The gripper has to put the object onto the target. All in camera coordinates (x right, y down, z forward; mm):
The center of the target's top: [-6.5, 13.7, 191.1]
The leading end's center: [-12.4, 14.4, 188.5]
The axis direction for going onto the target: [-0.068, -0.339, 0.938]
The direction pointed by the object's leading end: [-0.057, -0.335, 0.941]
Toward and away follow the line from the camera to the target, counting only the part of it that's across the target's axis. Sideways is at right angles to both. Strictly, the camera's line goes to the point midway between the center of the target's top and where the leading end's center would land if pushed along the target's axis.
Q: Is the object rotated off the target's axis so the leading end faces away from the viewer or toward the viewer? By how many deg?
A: Away, 0.3 deg

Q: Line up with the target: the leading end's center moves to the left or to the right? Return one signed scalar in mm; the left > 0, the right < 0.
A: -6

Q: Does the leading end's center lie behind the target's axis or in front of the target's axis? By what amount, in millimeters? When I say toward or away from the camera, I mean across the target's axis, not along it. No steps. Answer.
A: 0 mm

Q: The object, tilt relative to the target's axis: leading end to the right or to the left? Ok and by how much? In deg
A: Right, 0.6 deg
